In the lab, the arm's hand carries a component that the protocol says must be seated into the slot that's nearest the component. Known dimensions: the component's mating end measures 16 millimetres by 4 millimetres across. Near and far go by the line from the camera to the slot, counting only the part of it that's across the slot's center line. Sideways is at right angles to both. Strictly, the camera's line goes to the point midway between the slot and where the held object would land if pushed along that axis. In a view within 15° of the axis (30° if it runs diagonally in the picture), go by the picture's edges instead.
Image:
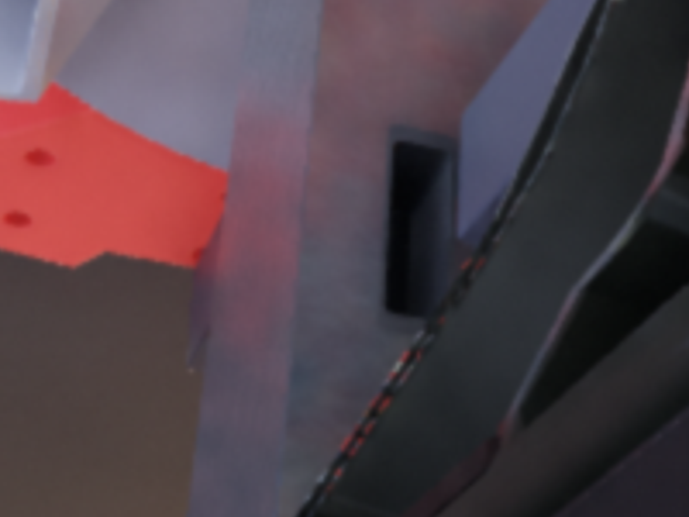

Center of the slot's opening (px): (419,228)
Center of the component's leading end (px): (476,185)
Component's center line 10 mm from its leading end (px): (533,113)
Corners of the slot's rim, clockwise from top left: (393,138), (452,151), (446,323), (383,311)
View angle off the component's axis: 49°
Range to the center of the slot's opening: 17.0 cm
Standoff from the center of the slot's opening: 4.8 mm
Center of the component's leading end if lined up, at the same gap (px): (438,200)
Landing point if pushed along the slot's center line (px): (456,214)
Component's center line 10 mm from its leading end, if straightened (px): (521,122)
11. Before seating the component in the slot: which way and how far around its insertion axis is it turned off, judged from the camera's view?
clockwise 4°
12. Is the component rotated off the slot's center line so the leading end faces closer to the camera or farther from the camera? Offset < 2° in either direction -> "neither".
Closer
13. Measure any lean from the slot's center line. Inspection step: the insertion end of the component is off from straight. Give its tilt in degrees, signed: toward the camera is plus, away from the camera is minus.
10°
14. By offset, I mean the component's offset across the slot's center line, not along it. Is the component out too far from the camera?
Yes
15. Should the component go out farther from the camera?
No
